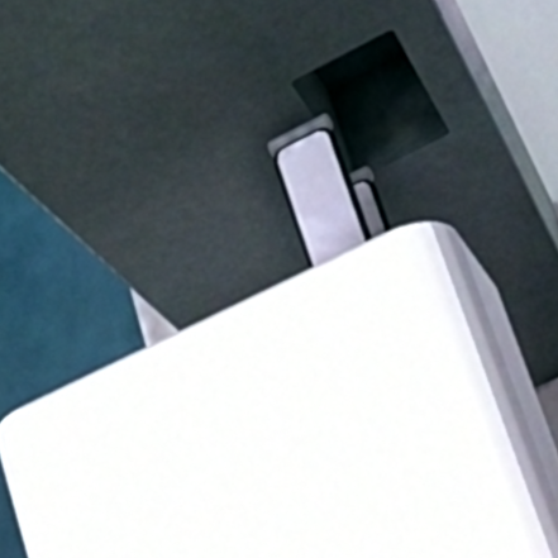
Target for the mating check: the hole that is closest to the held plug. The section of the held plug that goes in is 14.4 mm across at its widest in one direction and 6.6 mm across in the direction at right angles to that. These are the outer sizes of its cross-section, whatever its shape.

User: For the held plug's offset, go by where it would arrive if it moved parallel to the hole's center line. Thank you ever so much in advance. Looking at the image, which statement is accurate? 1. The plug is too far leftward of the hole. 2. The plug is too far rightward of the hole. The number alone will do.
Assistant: 1
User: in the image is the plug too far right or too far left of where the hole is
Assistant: too far left
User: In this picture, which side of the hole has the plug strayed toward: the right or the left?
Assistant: It has strayed toward the left.
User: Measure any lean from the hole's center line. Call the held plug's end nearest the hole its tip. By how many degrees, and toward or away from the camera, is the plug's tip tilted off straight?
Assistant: 7.1 degrees, toward the camera.
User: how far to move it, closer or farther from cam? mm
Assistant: closer, 1.6 mm
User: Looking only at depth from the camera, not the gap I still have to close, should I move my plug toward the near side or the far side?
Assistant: Toward the near side.
